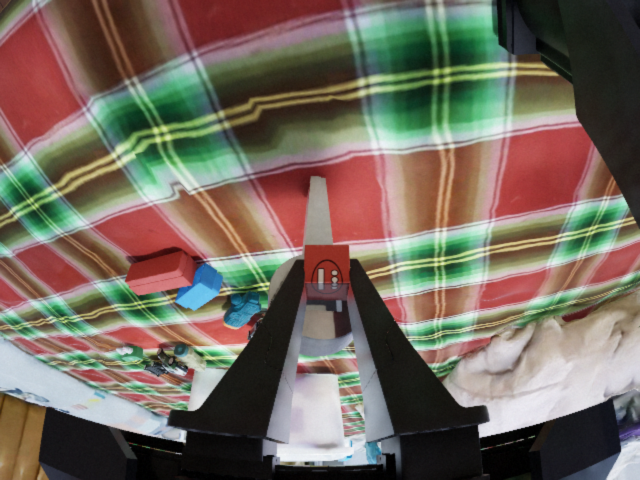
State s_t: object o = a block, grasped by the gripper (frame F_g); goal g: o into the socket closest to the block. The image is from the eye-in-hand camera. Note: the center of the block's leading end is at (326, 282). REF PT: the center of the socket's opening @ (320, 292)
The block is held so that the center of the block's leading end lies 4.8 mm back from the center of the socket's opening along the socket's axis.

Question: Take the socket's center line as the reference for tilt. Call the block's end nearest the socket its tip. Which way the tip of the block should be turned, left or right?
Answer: It should be turned to the left.

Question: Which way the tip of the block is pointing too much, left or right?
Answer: It points too much to the right.

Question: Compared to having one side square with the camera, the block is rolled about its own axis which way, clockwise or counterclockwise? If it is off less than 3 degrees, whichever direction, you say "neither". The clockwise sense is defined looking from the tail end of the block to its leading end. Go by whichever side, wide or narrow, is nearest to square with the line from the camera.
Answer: neither

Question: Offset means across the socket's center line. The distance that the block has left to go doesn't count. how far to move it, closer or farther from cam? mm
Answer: closer, 2.7 mm

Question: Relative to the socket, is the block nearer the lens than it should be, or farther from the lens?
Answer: Farther

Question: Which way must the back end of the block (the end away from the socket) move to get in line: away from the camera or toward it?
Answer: Away from the camera

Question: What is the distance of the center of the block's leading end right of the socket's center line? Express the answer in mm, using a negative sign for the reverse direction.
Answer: 1.3
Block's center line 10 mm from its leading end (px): (326, 271)
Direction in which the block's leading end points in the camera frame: [0.01, 0.55, 0.84]
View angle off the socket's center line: 33.2 degrees
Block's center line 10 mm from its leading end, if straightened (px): (330, 269)
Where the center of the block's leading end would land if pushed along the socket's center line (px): (324, 288)
